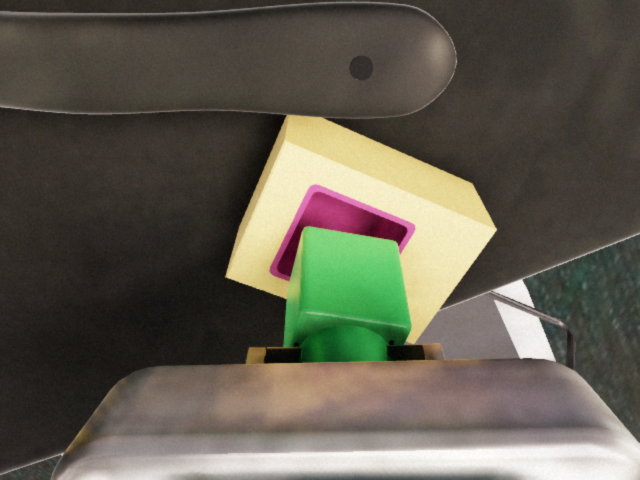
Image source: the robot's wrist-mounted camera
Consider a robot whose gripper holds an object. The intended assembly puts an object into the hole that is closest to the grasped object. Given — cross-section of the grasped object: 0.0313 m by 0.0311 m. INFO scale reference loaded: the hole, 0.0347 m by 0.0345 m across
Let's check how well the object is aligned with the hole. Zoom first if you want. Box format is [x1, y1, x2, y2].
[210, 130, 480, 400]
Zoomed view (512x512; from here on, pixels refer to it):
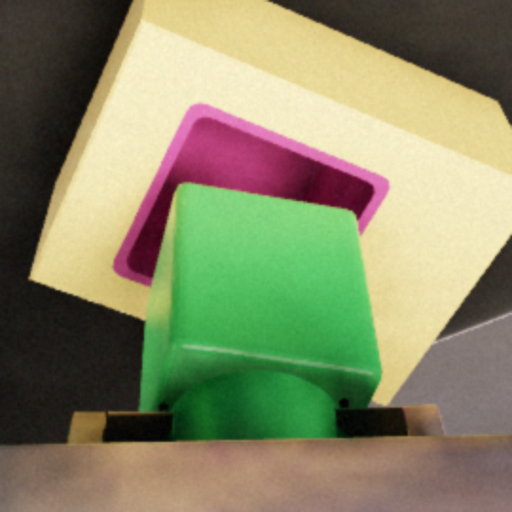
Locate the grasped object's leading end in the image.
[247, 259]
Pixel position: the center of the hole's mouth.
[247, 228]
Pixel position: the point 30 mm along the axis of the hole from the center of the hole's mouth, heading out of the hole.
[251, 333]
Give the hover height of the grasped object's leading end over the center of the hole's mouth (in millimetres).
5.8 mm
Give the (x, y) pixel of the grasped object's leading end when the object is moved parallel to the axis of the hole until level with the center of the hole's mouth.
[246, 241]
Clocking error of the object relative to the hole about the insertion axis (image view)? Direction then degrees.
CCW 12 deg
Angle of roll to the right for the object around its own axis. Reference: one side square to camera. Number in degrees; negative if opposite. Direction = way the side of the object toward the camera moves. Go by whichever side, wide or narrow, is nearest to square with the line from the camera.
+15
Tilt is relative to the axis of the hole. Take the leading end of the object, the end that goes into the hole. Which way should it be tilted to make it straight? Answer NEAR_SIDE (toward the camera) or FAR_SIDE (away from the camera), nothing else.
FAR_SIDE
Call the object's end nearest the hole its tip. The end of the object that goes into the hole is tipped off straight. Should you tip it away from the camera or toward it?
away
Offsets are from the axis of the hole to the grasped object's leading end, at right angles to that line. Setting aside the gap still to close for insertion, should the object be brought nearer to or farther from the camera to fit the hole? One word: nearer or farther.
nearer
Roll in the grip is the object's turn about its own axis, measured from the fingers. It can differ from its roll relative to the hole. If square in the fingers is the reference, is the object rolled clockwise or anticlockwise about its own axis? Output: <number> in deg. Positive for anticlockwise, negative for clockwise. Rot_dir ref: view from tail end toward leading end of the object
-15
